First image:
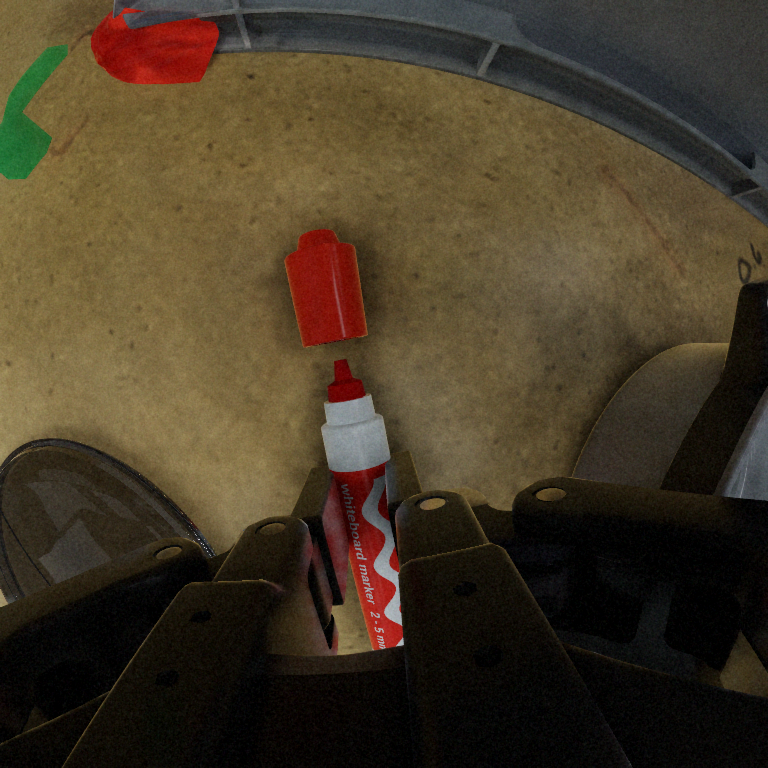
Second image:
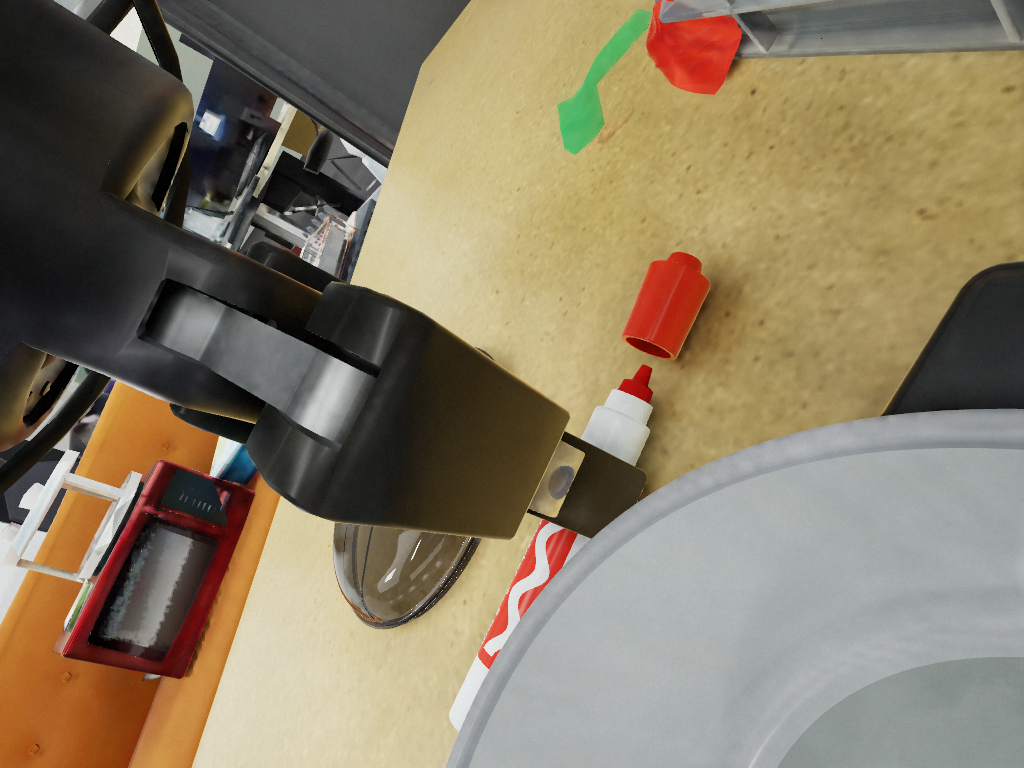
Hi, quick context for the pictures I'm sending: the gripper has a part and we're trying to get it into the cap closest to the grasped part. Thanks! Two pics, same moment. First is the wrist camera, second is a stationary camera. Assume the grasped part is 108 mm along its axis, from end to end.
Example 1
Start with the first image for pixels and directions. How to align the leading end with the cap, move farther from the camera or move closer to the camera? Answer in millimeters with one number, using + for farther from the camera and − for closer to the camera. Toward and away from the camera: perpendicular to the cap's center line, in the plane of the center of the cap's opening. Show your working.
The first image: leading end at [340, 359], cap at [335, 341]
The second image: leading end at [647, 366], cap at [648, 347]
Let g be the gap along the axis, d the offset away from the first image's camera, and s the offset to the right in the first image
s ≈ 0.3 mm
In the first image it looks 4.9 mm out along the axis: 1.0 g + 0.02 d = 4.9
In the second image it looks 1.9 mm across the axis (right is positive): 0.74 d + 0.68 s = 1.9
Solving: g = 4.9 mm, d = 2.3 mm
Final answer: -2.3
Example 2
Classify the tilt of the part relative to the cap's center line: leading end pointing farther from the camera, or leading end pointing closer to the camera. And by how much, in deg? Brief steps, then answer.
If it were straight, the part would be seen about 92° from end-on
It's seen about 91° from end-on
Its rear end leans 92 - 91 = 1° closer to the camera, so its leading end points farther from the camera
Final answer: Farther, 1°
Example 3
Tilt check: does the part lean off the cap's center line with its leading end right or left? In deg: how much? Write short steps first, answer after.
Leading end at [340, 359]
50 mm back along its center line: [375, 537]
If it were straight, that would be at [377, 535]
The difference has a component of 2.1 px left
At about 3.55 px/mm, that's 2.1 / 3.55 = 0.6 mm
Its rear end leans asin(0.6 / 50) = 1° that way, so its leading end points right
Final answer: Right, 1°
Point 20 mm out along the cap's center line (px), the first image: [351, 419]
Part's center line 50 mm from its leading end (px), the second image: [571, 530]
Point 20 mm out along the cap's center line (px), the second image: [619, 412]
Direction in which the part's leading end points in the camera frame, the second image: [0.43, -0.90, 0.08]
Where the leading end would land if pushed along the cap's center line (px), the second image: [653, 351]
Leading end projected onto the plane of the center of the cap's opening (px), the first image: [336, 341]
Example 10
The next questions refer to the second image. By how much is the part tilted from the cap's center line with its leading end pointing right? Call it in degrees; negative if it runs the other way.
1
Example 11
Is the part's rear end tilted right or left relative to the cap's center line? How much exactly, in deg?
Left, 1°
